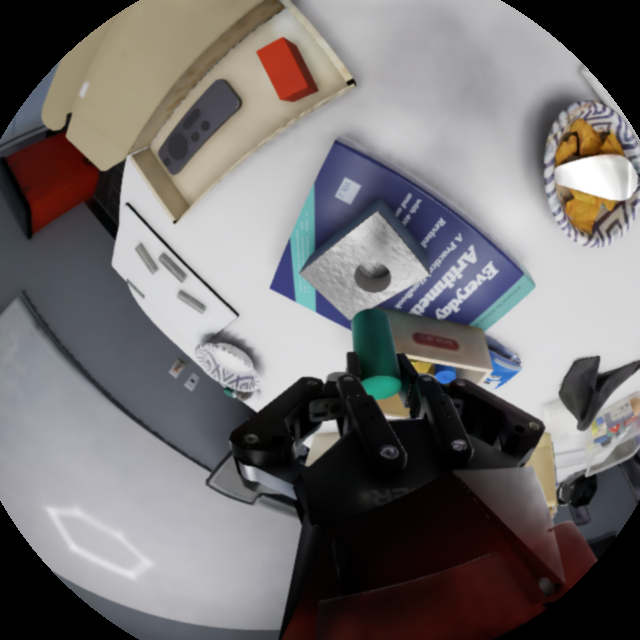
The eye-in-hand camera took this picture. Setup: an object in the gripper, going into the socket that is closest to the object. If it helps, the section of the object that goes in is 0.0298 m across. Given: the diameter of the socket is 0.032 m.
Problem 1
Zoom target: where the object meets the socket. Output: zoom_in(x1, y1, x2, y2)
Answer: zoom_in(270, 210, 490, 430)
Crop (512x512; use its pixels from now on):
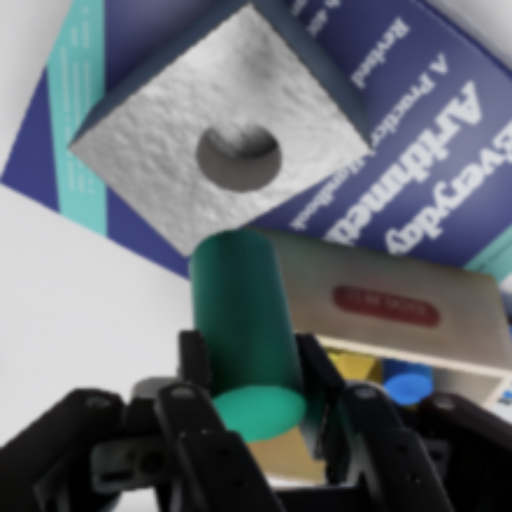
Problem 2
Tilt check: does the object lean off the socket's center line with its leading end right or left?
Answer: Left
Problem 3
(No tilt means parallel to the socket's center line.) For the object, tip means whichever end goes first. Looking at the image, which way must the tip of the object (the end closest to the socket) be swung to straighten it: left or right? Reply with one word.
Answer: right
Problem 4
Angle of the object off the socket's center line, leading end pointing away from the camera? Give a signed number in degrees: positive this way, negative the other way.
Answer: 0.7
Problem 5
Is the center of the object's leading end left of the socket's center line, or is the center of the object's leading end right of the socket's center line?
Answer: Right
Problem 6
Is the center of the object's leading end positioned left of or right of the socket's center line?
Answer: Right
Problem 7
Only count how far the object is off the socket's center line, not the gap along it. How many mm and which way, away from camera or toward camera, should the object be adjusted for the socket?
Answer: 17 mm toward the camera.
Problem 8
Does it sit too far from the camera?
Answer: Yes.
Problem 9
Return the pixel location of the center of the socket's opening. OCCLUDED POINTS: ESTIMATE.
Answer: (238, 157)
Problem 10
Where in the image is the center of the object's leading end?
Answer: (233, 261)
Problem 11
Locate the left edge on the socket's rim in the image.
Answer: (195, 149)
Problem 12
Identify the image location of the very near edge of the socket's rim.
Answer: (244, 119)
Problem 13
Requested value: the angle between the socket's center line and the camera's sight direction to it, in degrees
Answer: 33.2°
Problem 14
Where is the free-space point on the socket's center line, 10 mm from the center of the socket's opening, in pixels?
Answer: (235, 172)
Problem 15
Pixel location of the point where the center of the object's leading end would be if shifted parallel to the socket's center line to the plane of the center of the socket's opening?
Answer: (244, 195)
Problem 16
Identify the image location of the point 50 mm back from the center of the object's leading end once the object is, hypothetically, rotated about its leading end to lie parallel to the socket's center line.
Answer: (209, 382)
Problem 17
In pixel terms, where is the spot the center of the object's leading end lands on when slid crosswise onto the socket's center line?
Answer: (226, 220)
